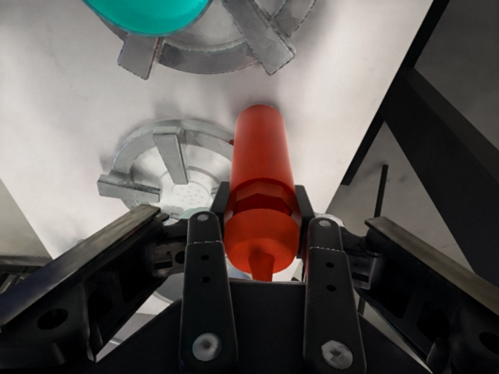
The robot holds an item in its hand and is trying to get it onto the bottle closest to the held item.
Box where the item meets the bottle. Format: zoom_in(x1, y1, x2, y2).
zoom_in(170, 180, 320, 330)
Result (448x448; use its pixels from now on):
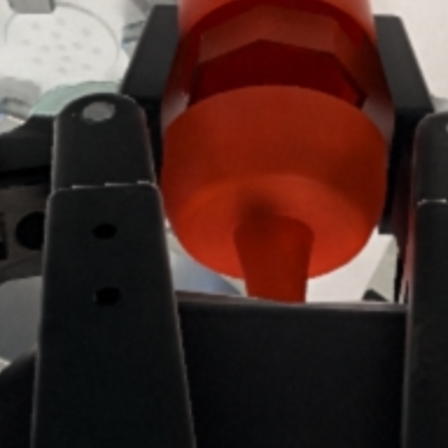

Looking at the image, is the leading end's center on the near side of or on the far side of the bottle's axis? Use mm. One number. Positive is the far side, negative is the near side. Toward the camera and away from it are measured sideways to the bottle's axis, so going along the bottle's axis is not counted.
2
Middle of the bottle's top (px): x=274, y=103
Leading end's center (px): x=272, y=162
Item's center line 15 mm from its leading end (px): x=271, y=247
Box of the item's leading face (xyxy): [156, 83, 387, 227]
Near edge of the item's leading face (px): x=274, y=83
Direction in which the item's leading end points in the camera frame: [0.04, -0.68, 0.74]
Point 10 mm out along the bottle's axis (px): x=273, y=152
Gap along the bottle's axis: 11 mm
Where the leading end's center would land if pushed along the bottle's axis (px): x=273, y=109
